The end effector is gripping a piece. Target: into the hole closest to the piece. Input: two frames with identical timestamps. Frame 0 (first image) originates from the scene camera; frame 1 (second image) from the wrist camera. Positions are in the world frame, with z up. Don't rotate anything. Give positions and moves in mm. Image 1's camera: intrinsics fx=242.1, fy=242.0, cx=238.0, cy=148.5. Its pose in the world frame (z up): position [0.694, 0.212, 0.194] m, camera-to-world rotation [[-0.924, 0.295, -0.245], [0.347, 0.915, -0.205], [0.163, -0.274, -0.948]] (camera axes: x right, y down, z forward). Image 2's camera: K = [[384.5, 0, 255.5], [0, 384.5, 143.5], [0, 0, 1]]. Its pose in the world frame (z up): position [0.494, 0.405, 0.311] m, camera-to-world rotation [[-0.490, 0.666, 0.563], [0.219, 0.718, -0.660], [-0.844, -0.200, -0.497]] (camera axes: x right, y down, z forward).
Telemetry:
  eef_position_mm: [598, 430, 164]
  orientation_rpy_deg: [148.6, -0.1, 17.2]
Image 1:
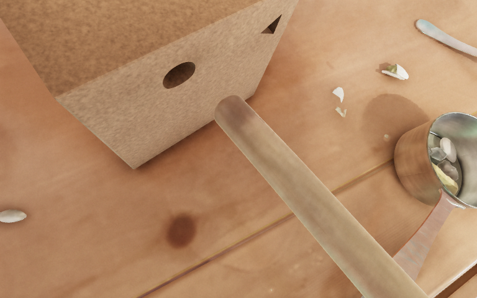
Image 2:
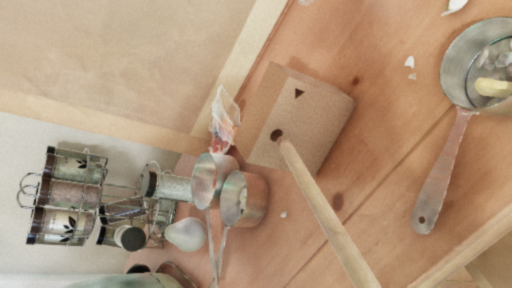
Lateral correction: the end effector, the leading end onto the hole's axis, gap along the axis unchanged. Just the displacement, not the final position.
[4, 1, -6]
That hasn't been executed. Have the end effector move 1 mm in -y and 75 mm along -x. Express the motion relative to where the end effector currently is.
[-75, -1, 0]
